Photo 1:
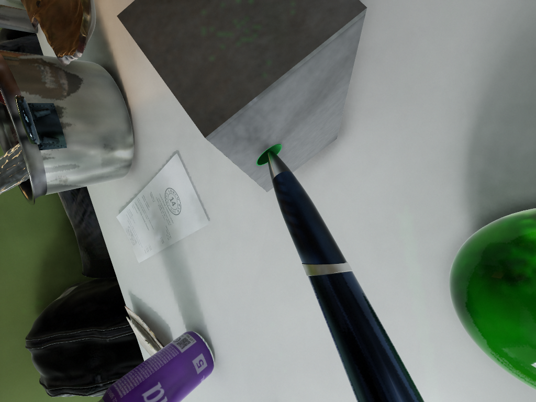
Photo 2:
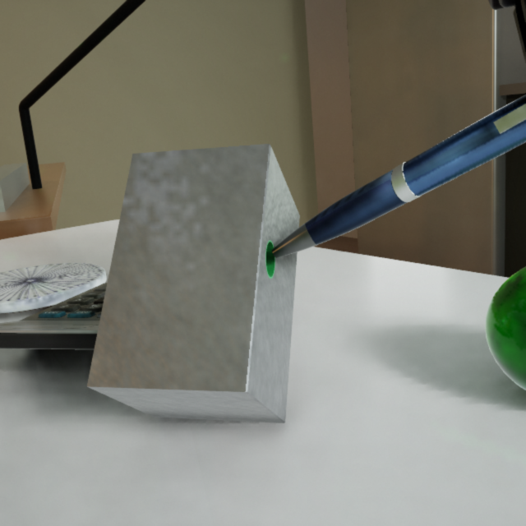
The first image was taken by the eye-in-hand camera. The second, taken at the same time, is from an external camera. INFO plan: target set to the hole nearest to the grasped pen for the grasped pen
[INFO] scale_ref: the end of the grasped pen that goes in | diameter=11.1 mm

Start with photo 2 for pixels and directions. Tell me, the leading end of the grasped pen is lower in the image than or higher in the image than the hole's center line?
Higher
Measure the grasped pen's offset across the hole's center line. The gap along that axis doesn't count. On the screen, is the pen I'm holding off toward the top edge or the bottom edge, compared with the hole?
top
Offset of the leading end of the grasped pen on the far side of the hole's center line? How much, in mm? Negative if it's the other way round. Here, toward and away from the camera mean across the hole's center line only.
1.5
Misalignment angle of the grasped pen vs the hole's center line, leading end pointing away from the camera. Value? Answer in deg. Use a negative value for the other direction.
-1
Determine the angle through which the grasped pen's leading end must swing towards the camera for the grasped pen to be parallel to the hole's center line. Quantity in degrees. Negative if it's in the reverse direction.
-1
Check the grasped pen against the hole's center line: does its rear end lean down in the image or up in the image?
Up
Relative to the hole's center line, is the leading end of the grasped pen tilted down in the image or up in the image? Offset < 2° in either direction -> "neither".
Down
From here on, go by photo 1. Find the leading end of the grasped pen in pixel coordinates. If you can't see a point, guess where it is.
(270, 154)
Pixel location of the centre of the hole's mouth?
(269, 155)
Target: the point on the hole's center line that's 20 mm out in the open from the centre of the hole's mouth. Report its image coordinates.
(298, 193)
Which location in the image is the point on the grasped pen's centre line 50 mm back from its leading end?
(326, 267)
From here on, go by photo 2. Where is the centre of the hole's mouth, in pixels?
(270, 259)
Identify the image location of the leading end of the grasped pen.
(274, 254)
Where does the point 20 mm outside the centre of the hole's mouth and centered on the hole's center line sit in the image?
(329, 258)
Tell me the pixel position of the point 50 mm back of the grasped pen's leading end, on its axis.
(407, 181)
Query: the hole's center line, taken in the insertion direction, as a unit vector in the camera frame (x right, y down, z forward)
[-0.97, 0.02, 0.26]
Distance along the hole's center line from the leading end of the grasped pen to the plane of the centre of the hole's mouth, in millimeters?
0.9 mm
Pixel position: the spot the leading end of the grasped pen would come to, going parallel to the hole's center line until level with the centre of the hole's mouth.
(271, 254)
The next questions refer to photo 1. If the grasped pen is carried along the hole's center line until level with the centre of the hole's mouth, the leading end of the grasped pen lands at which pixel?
(269, 152)
